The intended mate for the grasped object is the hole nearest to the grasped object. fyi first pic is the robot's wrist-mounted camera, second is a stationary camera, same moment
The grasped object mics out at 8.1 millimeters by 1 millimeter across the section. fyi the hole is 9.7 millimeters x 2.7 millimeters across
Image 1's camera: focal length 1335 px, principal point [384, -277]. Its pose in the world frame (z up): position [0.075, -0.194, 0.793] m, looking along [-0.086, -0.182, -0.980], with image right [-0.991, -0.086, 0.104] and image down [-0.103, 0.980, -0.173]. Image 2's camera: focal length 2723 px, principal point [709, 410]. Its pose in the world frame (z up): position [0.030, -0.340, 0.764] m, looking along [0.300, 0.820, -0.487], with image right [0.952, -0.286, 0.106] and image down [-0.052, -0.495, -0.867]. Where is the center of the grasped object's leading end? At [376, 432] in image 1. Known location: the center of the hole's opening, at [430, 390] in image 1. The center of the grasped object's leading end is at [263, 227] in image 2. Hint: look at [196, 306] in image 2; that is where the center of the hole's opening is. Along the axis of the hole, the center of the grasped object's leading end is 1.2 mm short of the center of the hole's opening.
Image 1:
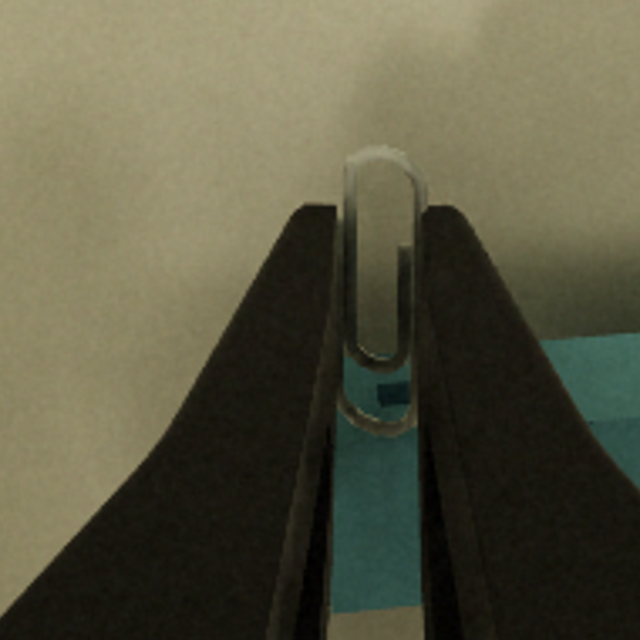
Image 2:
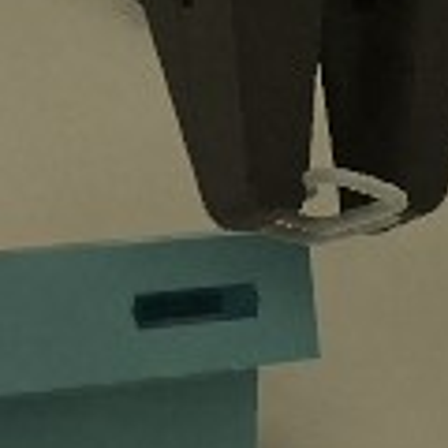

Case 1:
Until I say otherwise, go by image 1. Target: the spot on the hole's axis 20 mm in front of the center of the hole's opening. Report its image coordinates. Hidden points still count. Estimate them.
[432, 194]
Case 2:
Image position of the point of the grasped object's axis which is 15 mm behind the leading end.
[377, 292]
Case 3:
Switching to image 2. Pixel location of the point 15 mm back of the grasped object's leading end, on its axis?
[320, 208]
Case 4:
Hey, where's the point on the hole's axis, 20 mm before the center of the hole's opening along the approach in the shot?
[269, 313]
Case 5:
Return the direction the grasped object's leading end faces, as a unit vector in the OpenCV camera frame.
[-0.41, 0.03, 0.91]
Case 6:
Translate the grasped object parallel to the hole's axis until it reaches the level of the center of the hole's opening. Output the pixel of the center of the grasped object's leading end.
[259, 227]
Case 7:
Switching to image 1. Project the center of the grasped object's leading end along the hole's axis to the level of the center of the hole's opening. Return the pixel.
[376, 444]
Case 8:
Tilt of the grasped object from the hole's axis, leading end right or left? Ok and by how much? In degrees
Left, 0.5°
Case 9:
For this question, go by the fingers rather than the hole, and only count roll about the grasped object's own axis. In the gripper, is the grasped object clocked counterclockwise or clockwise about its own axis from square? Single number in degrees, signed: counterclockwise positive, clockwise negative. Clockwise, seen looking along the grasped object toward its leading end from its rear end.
-17.7
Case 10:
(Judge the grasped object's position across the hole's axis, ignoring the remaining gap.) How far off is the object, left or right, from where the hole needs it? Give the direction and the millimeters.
4.6 mm left
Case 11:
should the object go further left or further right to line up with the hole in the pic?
further right
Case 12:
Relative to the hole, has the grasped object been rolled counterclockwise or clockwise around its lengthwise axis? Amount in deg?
Clockwise, 24.0°
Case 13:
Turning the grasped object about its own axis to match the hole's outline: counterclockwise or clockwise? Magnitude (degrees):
Counterclockwise, 24.0°
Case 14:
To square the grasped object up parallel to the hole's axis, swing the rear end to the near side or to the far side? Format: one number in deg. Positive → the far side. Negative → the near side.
5.0
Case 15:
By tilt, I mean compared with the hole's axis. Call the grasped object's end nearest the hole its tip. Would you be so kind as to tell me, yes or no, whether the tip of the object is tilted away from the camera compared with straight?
Yes
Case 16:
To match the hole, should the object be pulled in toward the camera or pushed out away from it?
Pushed out
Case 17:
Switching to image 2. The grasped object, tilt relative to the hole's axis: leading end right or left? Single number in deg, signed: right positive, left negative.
0.3
